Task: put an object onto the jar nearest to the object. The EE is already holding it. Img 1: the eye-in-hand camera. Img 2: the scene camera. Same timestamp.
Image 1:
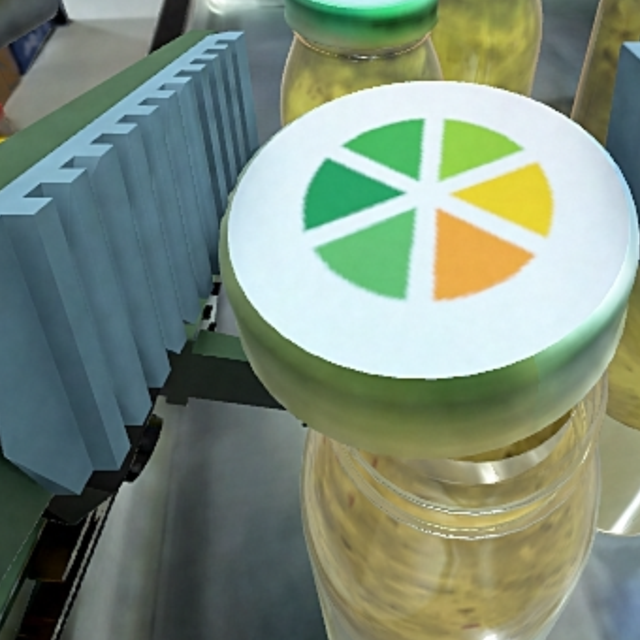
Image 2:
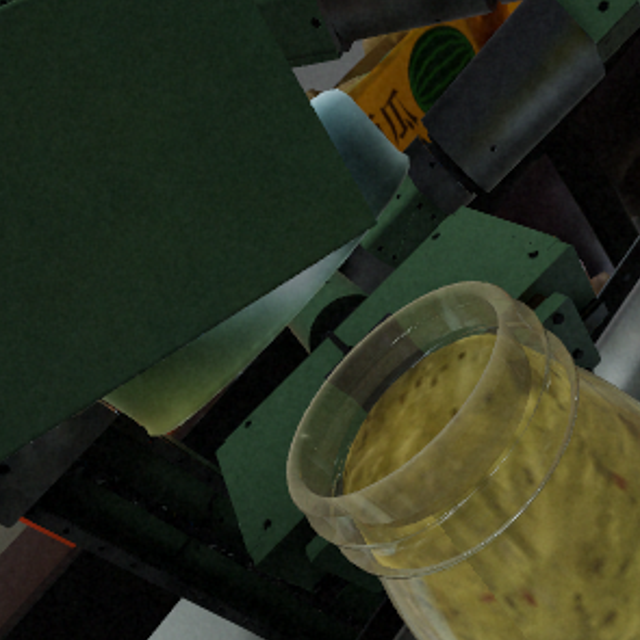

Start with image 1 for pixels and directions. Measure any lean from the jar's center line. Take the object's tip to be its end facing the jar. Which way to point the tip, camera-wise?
Toward the camera.

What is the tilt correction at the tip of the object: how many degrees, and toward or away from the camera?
3° toward the camera

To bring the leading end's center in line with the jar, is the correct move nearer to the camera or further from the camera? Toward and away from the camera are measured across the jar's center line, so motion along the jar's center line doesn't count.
Further

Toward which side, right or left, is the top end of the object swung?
left

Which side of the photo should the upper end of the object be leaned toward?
The right.
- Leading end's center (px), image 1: x=430, y=257
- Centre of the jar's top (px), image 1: x=469, y=332
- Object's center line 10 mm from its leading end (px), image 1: x=429, y=207
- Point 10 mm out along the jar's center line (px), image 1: x=475, y=293
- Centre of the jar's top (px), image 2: x=387, y=382
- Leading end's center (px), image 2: x=281, y=290
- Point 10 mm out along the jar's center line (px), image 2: x=341, y=338
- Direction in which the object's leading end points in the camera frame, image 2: [0.67, 0.63, 0.39]
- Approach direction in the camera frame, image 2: [0.62, 0.64, 0.45]
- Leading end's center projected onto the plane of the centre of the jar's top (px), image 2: x=369, y=373
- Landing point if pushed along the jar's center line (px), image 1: x=424, y=338

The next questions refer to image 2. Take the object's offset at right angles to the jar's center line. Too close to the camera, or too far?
Too far.

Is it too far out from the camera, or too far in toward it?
Too far out from the camera, 7.1 mm.
